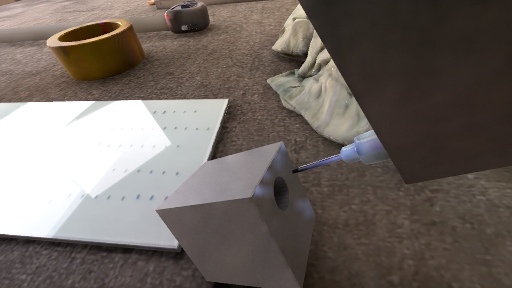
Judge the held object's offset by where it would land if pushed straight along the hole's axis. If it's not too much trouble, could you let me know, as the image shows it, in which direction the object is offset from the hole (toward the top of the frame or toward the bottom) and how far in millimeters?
Toward the top of the frame, 6.9 mm
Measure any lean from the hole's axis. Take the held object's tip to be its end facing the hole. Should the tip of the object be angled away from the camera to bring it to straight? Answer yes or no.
no
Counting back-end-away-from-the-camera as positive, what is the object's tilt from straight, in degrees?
-8 degrees
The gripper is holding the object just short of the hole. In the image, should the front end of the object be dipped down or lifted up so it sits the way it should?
up
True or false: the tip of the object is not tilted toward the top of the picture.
True
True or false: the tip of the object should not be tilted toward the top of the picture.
False
